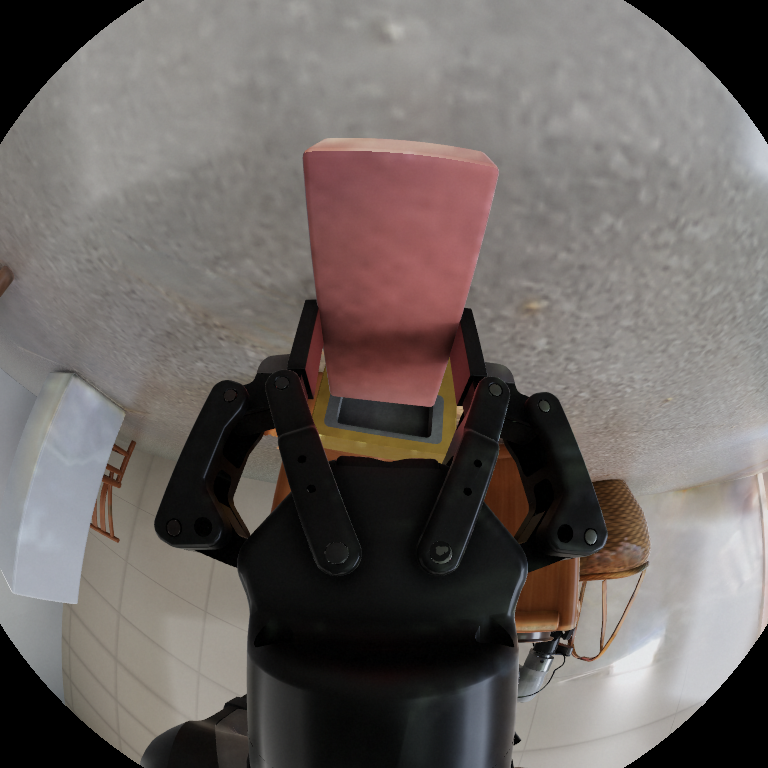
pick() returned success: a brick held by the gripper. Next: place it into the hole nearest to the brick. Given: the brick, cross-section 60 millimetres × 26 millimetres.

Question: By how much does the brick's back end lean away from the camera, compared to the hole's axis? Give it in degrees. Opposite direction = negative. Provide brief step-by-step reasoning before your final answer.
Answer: If it were straight, the brick would be seen about 30° from end-on
It's seen about 36° from end-on
Its back end leans 36 - 30 = 6° away from the camera, so its leading end points toward the camera
Answer: +6
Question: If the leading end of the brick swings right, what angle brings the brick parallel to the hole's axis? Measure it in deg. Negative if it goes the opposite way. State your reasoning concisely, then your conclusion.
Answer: Leading end at (383, 385)
50 mm back along its center line: (388, 321)
If it were straight, that would be at (395, 331)
The difference has a component of 8.7 px left
At about 2.17 px/mm, that's 8.7 / 2.17 = 4.0 mm
Its back end leans asin(4.0 / 50) = 5° that way, so its leading end points right
Answer: -5
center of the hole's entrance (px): (386, 410)
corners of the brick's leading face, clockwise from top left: (338, 363), (433, 374), (433, 408), (330, 397)
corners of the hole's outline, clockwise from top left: (343, 383), (433, 398), (431, 438), (335, 422)
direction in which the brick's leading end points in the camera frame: [-0.05, 0.59, 0.80]
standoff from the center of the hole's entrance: 30.7 mm
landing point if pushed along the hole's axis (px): (379, 407)
